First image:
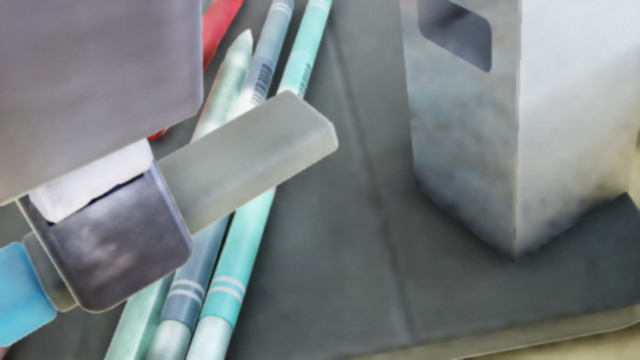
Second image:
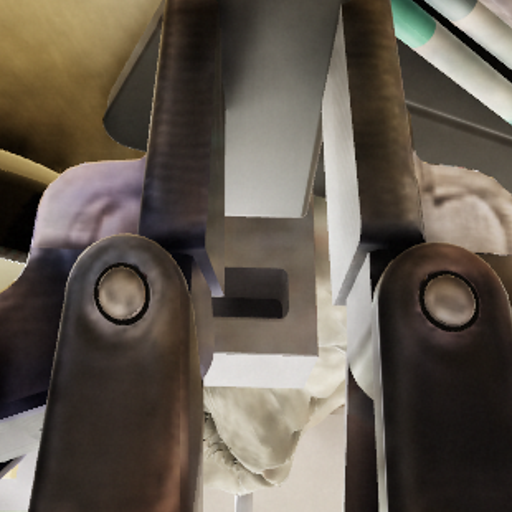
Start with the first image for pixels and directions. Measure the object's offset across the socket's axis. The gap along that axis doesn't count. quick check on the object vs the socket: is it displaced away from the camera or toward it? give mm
away from the camera, 8 mm

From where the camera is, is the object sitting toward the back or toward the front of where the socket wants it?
back

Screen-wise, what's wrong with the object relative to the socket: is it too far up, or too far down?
It's too far down on the screen.

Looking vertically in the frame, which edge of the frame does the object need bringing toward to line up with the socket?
The top edge

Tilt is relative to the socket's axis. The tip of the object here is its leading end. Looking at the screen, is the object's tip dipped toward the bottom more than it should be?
No

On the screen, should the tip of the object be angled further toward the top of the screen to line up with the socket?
No

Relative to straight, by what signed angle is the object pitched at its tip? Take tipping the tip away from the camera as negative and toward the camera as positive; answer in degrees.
+3°

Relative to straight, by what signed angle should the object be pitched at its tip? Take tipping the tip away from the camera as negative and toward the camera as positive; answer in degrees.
-3°
